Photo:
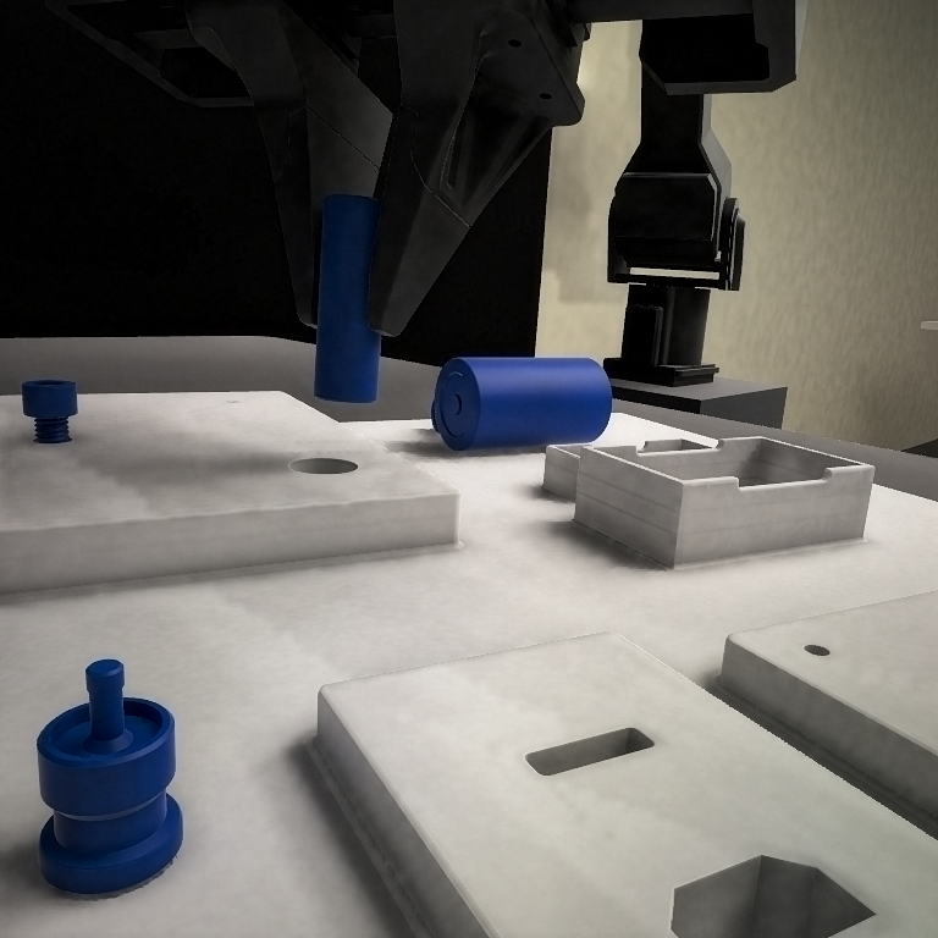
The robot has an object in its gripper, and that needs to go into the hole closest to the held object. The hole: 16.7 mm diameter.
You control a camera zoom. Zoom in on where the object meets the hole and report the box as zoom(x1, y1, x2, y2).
zoom(80, 60, 540, 520)
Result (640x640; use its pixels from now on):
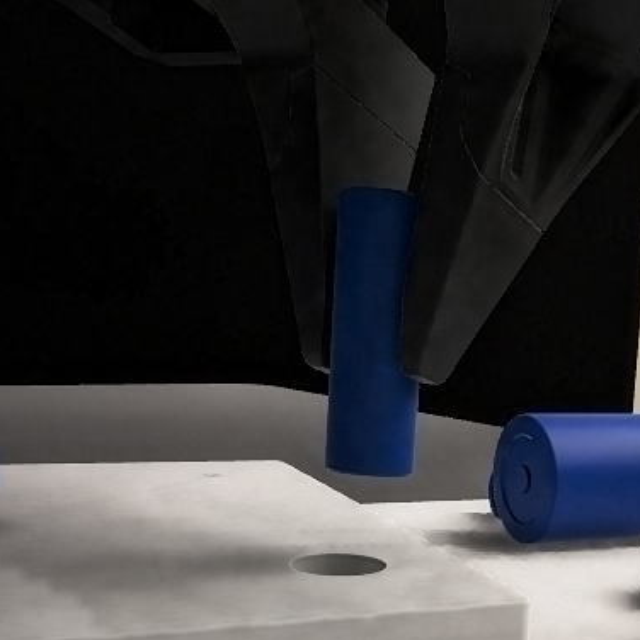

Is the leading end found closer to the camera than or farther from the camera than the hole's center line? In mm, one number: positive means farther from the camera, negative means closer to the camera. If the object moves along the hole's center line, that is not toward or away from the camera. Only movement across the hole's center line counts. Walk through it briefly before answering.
Leading end at (369, 472), hole at (338, 563)
Gap along the axis ≈ 15.4 mm
Pushed straight in, it lands at (367, 553)
Its miss has a component of 10.7 px farther from the camera
Scale that way ≈ 1.27 px/mm
Offset = 10.7 / 1.27 = 8.4 mm
Answer: +8.4

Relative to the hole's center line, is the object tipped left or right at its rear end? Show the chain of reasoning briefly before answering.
Leading end at (369, 472)
30 mm back along its center line: (379, 305)
If it were straight, that would be at (373, 304)
The difference has a component of 5.9 px right
At about 5.7 px/mm, that's 5.9 / 5.7 = 1.0 mm
Its rear end leans asin(1.0 / 30) = 2° that way, so its leading end points left
Answer: right

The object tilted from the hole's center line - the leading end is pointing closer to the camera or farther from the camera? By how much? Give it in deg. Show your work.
If it were straight, the object would be seen about 81° from end-on
It's seen about 85° from end-on
Its rear end leans 85 - 81 = 4° farther from the camera, so its leading end points closer to the camera
Answer: 4 degrees closer
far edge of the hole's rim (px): (339, 553)
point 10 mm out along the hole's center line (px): (339, 508)
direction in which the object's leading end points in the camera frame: [-0.08, 0.98, 0.17]
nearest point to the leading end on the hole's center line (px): (339, 478)
